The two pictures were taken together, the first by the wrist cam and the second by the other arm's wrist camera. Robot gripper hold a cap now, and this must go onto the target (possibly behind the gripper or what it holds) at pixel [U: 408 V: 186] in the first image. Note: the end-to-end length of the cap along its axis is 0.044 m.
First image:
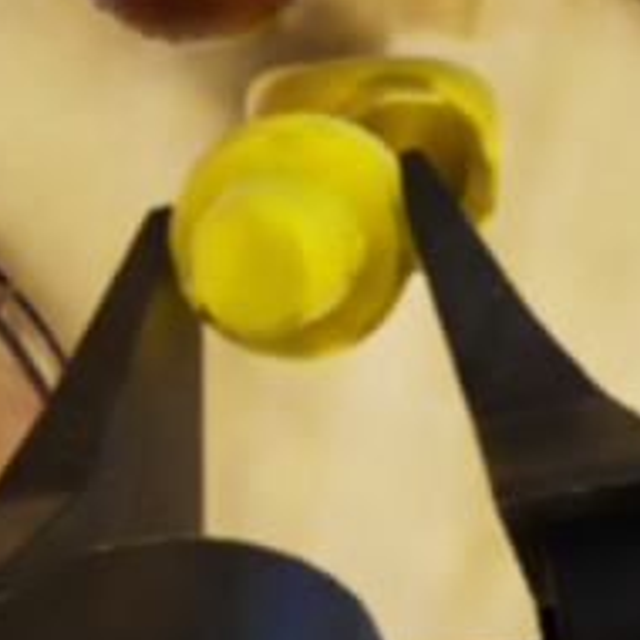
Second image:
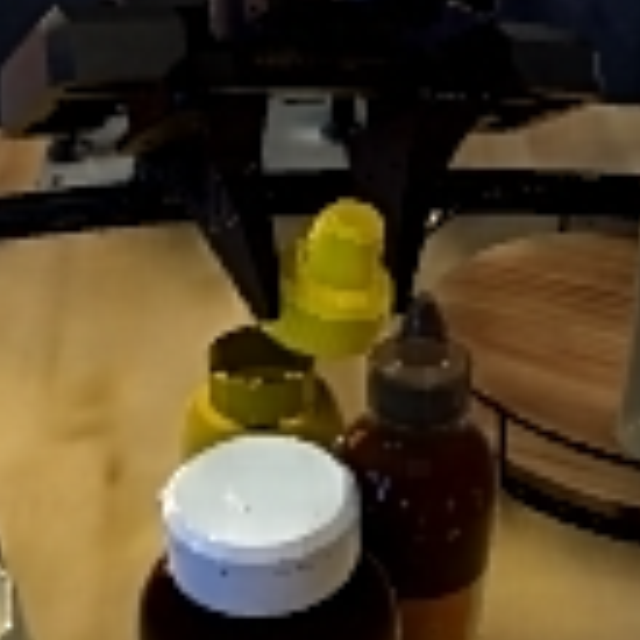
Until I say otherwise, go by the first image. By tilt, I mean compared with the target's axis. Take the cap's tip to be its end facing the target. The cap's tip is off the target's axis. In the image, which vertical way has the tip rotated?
Down
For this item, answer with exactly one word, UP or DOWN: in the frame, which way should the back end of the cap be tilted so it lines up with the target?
DOWN
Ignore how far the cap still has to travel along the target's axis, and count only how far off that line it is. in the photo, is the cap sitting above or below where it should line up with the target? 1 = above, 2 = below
2
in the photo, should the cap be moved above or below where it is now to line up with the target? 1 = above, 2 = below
1
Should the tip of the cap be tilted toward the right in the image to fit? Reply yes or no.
no
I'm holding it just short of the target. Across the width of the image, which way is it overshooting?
To the left.
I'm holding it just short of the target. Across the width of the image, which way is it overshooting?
To the left.
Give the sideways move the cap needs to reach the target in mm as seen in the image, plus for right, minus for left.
+19.8 mm
